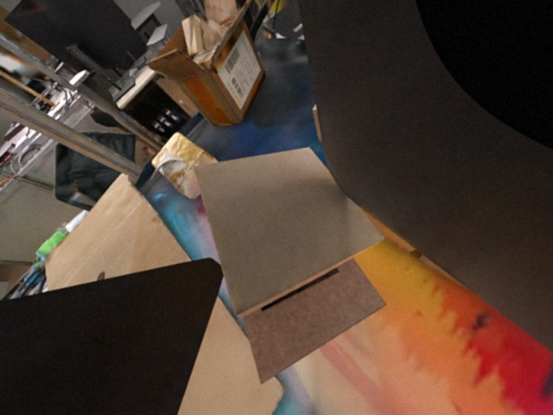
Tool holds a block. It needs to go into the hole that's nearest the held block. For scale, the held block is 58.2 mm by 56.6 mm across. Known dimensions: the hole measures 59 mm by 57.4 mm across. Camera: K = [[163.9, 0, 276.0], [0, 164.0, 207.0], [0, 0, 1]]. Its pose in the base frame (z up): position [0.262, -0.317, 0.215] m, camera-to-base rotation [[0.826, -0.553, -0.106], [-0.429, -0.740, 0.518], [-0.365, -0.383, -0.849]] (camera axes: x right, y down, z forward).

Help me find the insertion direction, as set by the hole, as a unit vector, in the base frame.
[-0.43, 0.00, -0.90]
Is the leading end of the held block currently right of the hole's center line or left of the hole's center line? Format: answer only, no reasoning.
left
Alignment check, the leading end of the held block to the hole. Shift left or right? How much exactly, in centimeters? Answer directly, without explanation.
1.21 cm right
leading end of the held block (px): [267, 252]
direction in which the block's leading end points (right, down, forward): [-0.16, 0.56, 0.81]
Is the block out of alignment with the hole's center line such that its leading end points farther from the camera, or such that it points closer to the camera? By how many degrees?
1 deg farther
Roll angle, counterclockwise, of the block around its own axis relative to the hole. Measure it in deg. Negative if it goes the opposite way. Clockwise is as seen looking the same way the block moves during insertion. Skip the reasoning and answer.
1
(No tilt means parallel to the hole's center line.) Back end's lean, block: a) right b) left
a
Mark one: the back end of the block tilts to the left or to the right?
right
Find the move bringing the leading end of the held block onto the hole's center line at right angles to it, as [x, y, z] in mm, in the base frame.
[11.7, -1.7, -5.6]
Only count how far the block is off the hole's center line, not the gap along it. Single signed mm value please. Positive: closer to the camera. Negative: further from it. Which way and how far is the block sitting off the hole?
5.0
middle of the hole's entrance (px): [284, 251]
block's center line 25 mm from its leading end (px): [273, 237]
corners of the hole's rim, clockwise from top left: [236, 234], [300, 210], [339, 271], [261, 311]
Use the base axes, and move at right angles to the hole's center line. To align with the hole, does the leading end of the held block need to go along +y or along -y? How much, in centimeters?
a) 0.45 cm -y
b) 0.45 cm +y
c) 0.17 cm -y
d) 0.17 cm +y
c
